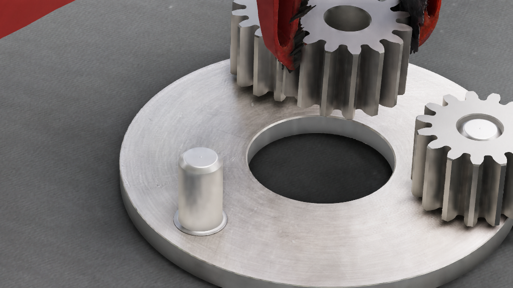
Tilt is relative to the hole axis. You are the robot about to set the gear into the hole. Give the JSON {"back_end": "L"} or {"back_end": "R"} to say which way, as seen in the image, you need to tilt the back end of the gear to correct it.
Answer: {"back_end": "L"}

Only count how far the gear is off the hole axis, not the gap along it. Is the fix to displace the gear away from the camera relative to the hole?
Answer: Yes

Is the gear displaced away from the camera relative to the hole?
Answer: No

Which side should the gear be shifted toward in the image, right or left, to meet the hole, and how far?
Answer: Left, 5.6 mm

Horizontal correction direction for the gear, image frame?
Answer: left
